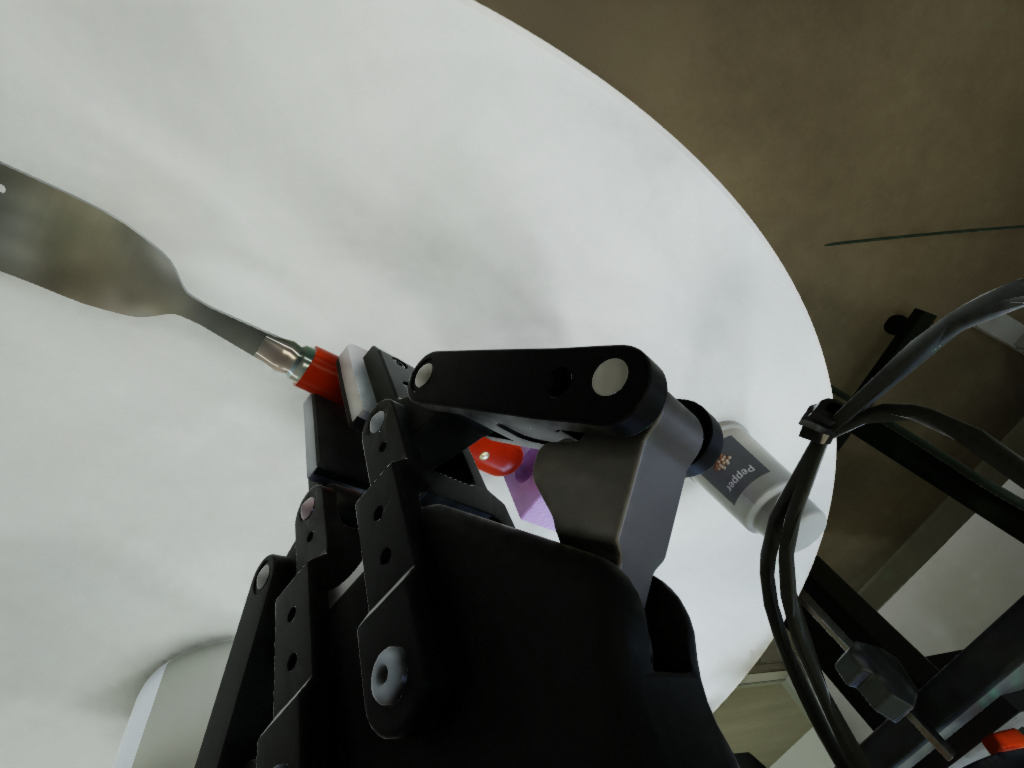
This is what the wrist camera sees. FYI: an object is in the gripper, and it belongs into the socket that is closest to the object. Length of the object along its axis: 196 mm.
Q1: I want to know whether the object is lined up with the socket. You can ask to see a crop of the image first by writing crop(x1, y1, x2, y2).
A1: crop(470, 410, 570, 510)
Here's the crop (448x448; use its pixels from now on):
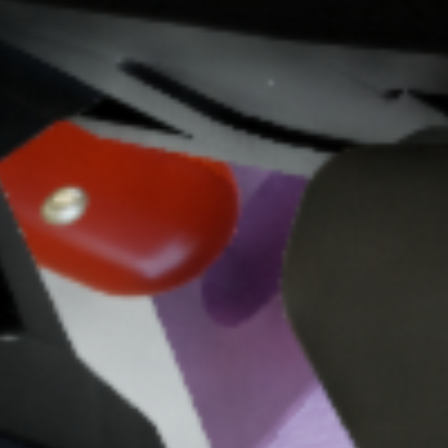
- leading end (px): (214, 243)
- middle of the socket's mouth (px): (270, 234)
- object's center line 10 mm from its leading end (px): (135, 207)
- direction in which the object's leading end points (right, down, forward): [0.71, 0.42, 0.56]
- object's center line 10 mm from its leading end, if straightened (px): (130, 207)
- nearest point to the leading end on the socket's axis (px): (251, 226)
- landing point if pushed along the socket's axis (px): (233, 251)

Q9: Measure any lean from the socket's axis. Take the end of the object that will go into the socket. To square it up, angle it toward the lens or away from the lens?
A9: Toward the lens

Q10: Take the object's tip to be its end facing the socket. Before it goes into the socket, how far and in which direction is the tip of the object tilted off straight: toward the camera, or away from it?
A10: 4° away from the camera

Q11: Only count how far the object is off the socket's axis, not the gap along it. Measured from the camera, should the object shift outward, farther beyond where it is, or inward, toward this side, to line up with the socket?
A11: Inward

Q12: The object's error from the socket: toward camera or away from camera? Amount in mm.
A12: Away from camera, 4 mm.
